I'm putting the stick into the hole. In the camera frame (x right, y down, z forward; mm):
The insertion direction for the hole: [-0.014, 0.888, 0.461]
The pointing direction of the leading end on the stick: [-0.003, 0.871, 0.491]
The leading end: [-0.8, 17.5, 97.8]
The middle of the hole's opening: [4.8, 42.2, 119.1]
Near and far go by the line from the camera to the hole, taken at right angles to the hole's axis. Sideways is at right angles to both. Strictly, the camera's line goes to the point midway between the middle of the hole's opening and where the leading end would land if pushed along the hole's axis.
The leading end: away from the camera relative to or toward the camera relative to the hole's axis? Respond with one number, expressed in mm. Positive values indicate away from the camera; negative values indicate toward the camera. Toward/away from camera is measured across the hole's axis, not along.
-7.8
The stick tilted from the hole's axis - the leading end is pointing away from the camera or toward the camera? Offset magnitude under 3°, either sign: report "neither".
neither
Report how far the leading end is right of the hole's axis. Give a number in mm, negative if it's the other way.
-5.7
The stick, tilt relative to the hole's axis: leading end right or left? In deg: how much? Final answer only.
Right, 1°
